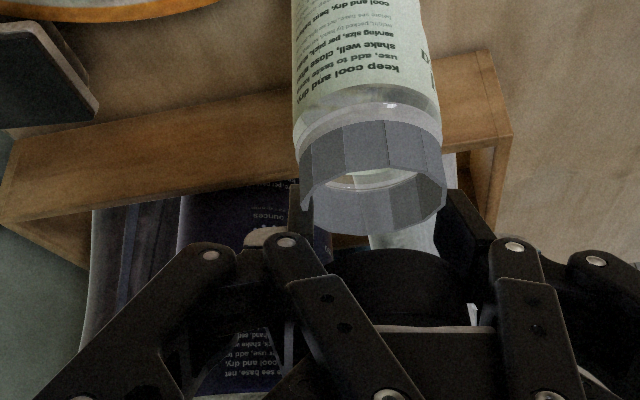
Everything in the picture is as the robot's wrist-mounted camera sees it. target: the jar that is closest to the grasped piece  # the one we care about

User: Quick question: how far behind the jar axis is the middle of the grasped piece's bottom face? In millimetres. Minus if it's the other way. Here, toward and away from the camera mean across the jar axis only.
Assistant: 20.3
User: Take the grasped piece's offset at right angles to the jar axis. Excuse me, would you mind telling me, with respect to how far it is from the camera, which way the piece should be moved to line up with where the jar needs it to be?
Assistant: Nearer the camera
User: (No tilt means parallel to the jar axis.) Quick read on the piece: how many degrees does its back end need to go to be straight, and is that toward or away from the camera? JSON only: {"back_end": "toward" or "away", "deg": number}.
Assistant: {"back_end": "away", "deg": 12}
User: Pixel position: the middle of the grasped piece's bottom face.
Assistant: (381, 293)
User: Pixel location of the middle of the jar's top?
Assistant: (374, 204)
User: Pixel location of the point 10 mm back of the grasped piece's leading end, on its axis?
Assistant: (384, 322)
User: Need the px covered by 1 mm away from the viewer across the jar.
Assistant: 1.6
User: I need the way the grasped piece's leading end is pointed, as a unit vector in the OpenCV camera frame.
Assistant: [-0.02, -0.76, 0.65]
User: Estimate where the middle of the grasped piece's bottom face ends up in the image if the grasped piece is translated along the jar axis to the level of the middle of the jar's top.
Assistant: (374, 233)
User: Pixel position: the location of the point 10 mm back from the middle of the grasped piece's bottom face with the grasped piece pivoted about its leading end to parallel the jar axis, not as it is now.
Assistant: (385, 325)
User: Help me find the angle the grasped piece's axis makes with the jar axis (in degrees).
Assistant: 12 degrees
